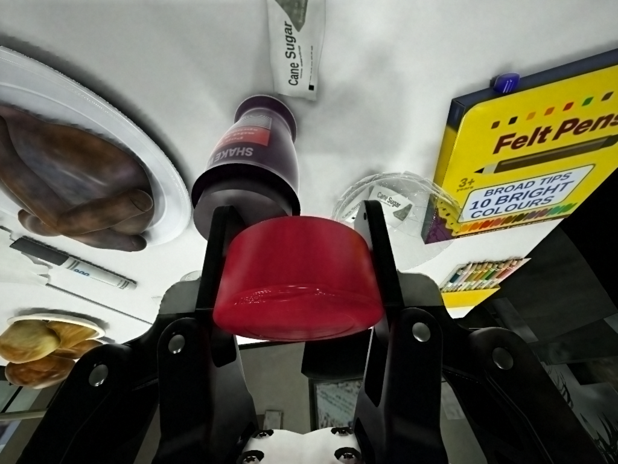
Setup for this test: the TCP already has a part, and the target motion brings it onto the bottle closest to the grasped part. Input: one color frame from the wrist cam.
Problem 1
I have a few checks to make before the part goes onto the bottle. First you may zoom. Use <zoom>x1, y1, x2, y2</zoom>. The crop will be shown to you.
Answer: <zoom>140, 50, 510, 420</zoom>
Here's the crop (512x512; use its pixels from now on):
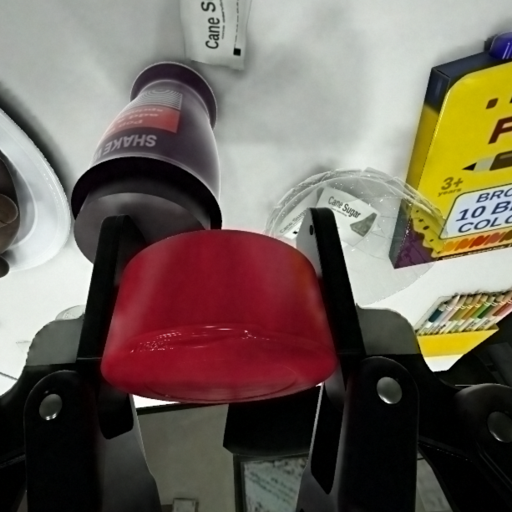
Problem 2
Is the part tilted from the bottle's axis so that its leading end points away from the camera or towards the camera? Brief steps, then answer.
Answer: Leading end at [220, 293]
20 mm back along its center line: [221, 372]
If it were straight, that would be at [222, 371]
The difference has a component of 1.8 px away from the camera
At about 1.8 px/mm, that's 1.8 / 1.8 = 1.0 mm
Its back end leans asin(1.0 / 20) = 3° that way, so its leading end points towards the camera
Answer: towards
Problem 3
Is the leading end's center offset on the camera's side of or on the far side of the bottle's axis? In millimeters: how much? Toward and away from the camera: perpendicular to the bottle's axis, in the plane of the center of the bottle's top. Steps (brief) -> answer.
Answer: Leading end at [220, 293], bottle at [145, 246]
Gap along the axis ≈ 21.8 mm
Pushed straight on, it lands at [219, 234]
Its miss has a component of 19.2 px towards the camera
Scale that way ≈ 2.17 px/mm
Offset = 19.2 / 2.17 = 8.8 mm
Answer: camera's side, 8.8 mm
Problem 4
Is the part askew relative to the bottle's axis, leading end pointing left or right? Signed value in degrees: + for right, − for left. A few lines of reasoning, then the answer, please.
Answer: Leading end at [220, 293]
20 mm back along its center line: [221, 372]
If it were straight, that would be at [222, 371]
The difference has a component of 0.5 px left
At about 4.53 px/mm, that's 0.5 / 4.53 = 0.1 mm
Its back end leans asin(0.1 / 20) = 0° that way
Answer: 0
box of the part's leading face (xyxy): [121, 227, 316, 331]
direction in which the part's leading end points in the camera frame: [-0.04, -0.78, 0.63]
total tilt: 3 deg
